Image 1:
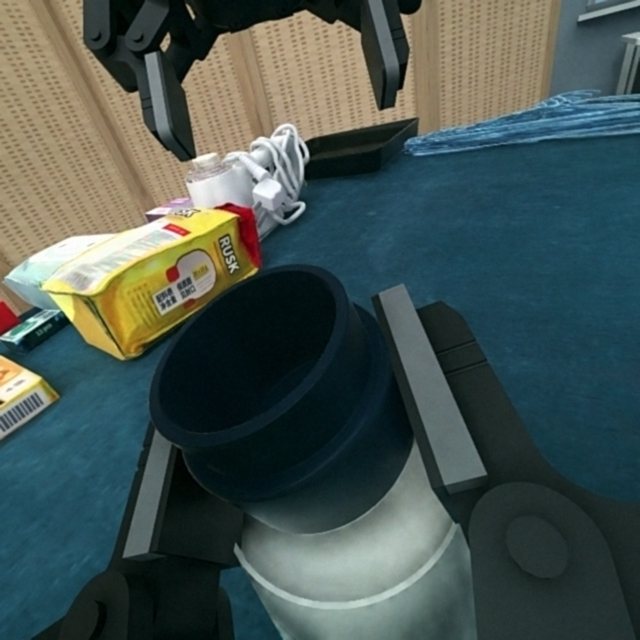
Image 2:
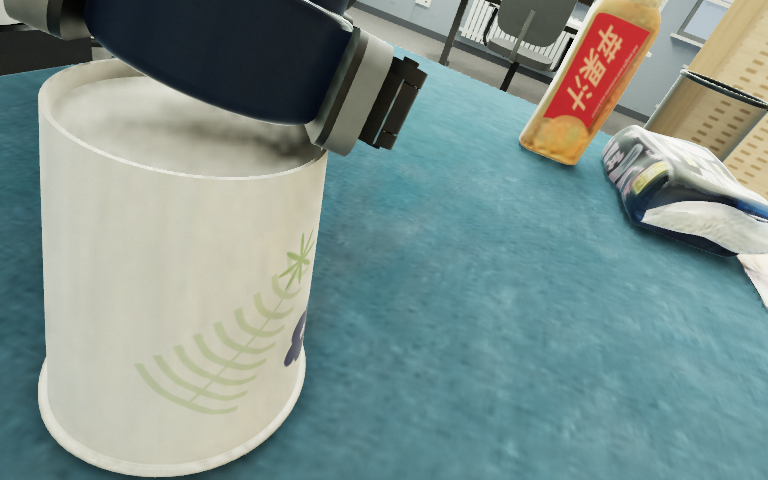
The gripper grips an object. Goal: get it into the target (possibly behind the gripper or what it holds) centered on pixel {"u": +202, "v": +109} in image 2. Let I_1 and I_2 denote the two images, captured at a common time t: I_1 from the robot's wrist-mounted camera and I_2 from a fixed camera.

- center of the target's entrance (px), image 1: (337, 458)
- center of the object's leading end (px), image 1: (321, 427)
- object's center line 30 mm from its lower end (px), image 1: (246, 341)
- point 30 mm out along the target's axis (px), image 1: (304, 360)
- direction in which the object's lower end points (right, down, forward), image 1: [0.41, 0.66, 0.63]
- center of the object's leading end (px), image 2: (211, 76)
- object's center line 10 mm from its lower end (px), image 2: (228, 24)
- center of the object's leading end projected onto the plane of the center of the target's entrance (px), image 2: (209, 116)
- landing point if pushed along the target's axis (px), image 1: (329, 449)
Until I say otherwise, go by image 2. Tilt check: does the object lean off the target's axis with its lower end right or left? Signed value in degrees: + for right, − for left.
-13
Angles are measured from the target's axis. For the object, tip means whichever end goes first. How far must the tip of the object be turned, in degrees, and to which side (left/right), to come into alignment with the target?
13 degrees, right
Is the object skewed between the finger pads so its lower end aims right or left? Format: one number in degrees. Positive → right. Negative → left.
0
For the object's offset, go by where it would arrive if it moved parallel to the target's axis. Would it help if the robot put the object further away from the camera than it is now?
Yes
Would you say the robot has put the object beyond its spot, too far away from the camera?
No
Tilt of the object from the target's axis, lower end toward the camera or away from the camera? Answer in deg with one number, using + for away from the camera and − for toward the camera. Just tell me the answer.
-6
